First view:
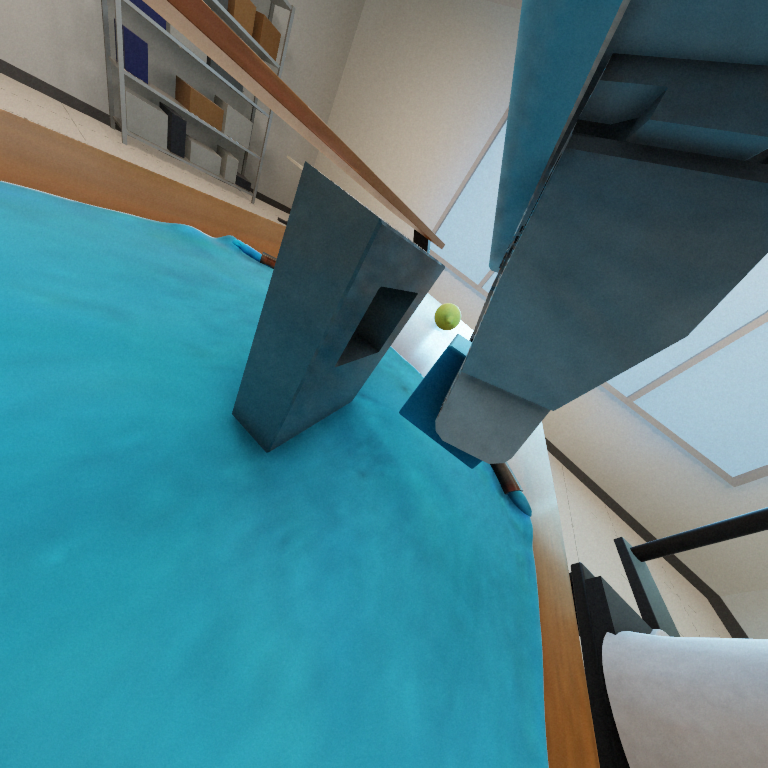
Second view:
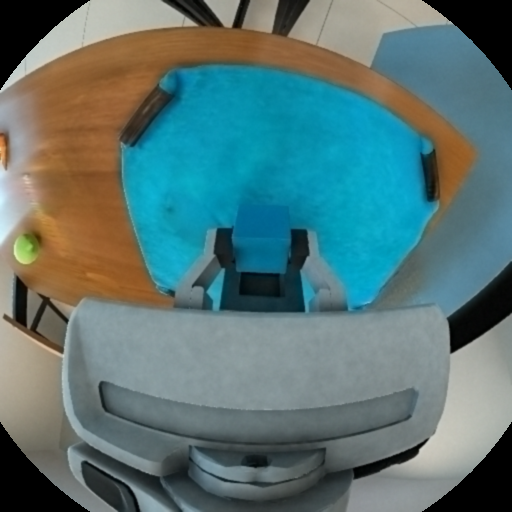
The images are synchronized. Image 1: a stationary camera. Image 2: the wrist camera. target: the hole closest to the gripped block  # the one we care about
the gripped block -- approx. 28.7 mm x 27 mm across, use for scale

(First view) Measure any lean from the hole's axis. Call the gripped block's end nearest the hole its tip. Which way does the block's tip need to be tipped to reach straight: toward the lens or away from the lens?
Away from the lens, by 3.2°.
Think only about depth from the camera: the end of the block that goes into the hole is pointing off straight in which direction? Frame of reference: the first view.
Toward the camera
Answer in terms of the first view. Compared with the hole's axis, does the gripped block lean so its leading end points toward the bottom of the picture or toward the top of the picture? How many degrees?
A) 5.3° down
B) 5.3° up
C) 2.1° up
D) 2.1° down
A
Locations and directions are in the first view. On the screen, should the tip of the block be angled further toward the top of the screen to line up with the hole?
Yes
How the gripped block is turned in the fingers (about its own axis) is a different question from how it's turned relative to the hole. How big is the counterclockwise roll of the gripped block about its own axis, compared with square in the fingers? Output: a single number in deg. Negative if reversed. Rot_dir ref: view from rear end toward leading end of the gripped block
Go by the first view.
-1.9
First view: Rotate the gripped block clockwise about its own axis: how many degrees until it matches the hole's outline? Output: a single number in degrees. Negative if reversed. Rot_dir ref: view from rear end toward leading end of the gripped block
-1.9
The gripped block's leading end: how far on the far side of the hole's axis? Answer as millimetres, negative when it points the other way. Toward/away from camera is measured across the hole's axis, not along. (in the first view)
2.3
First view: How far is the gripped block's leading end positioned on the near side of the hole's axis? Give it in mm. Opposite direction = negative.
-2.3
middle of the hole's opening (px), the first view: x=379, y=327
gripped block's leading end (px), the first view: x=430, y=369
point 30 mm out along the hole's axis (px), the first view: x=443, y=384
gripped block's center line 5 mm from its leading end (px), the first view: x=441, y=378
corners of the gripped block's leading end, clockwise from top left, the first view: x=457, y=332, x=449, y=344, x=397, y=413, x=418, y=385
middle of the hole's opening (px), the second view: x=262, y=278
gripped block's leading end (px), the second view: x=261, y=255
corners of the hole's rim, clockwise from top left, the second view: x=241, y=260, x=282, y=263, x=285, y=297, x=237, y=294
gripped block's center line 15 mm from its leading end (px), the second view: x=262, y=238
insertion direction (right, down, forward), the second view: [-0.08, 0.67, 0.73]
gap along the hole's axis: 23.3 mm
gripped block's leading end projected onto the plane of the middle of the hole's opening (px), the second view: x=258, y=277
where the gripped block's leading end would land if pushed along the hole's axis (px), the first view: x=381, y=327
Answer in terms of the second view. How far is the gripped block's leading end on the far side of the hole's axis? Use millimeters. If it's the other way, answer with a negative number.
0.0
